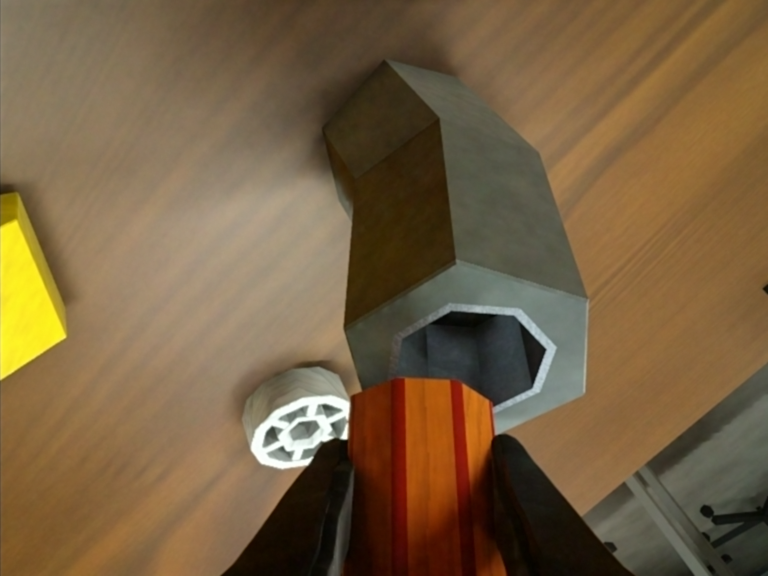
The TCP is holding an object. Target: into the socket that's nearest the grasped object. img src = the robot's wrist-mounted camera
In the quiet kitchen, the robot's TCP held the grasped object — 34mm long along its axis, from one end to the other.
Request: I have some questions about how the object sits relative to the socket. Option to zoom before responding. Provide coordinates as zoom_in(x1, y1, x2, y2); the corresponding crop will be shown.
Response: zoom_in(190, 126, 640, 576)
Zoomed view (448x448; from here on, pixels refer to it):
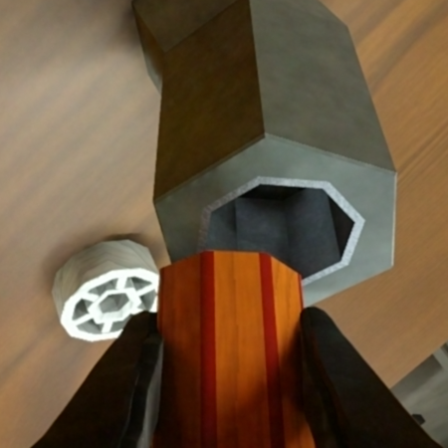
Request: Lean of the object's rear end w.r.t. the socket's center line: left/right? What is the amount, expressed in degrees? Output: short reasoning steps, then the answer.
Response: Leading end at [226, 283]
20 mm back along its center line: [230, 419]
If it were straight, that would be at [231, 405]
The difference has a component of 2.8 px left
At about 7.54 px/mm, that's 2.8 / 7.54 = 0.4 mm
Its rear end leans asin(0.4 / 20) = 1° that way, so its leading end points right
Answer: left, 1°
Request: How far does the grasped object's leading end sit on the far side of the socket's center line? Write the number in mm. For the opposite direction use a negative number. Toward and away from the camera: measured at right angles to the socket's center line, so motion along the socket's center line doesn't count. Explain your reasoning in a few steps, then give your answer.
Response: Leading end at [226, 283], socket at [278, 237]
Gap along the axis ≈ 7.4 mm
Pushed straight in, it lands at [225, 247]
Its miss has a component of 6.1 px away from the camera
Scale that way ≈ 4.21 px/mm
Offset = 6.1 / 4.21 = 1.4 mm
Answer: 1.4
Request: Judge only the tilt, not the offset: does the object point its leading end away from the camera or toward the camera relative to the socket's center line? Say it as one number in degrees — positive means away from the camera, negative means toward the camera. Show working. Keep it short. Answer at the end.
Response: If it were straight, the object would be seen about 51° from end-on
It's seen about 64° from end-on
Its rear end leans 64 - 51 = 13° away from the camera, so its leading end points toward the camera
Answer: -13
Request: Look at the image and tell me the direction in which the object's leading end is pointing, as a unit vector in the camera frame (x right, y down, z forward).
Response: [0.00, -0.80, 0.59]
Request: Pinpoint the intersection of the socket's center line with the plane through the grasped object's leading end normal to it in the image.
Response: [282, 273]
